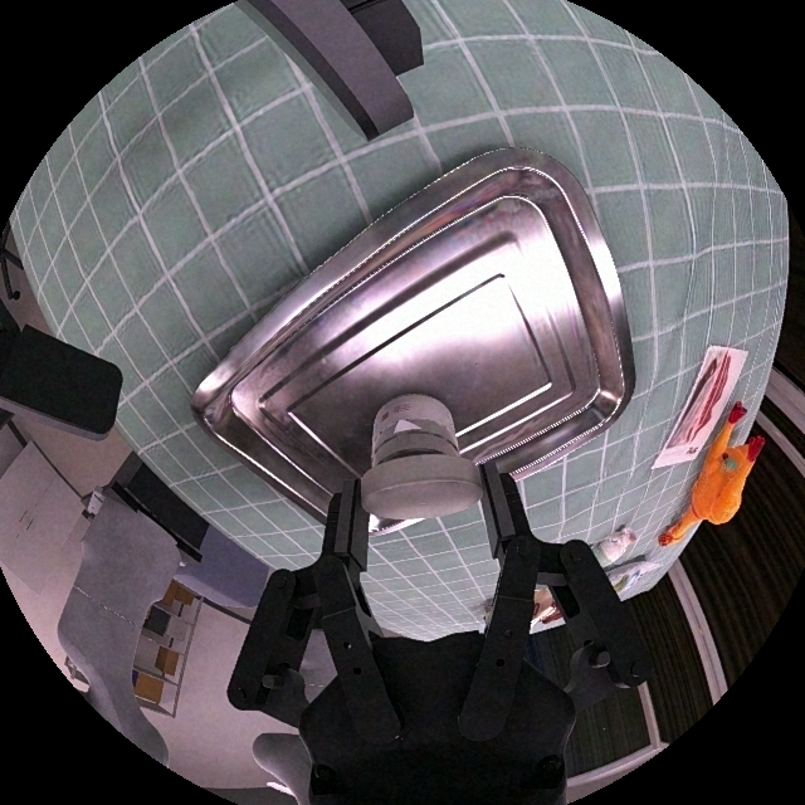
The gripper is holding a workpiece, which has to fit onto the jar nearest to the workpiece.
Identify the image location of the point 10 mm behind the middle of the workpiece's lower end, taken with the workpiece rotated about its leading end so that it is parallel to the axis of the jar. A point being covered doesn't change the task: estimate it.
(422, 497)
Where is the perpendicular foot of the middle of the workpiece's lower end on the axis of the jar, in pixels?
(418, 497)
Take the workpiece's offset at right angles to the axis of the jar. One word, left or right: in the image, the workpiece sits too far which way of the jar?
right
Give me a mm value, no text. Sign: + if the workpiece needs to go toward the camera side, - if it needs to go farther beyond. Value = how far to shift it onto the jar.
-13
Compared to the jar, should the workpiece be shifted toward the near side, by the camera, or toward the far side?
Toward the far side, 13 mm.
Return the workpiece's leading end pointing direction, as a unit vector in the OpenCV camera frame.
[-0.06, -0.80, 0.59]
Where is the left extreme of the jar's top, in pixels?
(371, 483)
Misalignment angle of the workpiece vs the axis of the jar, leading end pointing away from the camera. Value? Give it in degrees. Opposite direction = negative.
-18.9
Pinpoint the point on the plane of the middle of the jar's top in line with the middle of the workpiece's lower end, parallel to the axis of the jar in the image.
(419, 462)
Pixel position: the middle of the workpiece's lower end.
(420, 480)
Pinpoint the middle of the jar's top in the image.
(417, 480)
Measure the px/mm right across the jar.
2.0
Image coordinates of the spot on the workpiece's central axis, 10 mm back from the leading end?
(422, 501)
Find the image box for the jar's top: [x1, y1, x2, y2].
[371, 447, 461, 506]
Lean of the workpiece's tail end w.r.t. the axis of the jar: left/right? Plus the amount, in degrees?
right, 1.4°
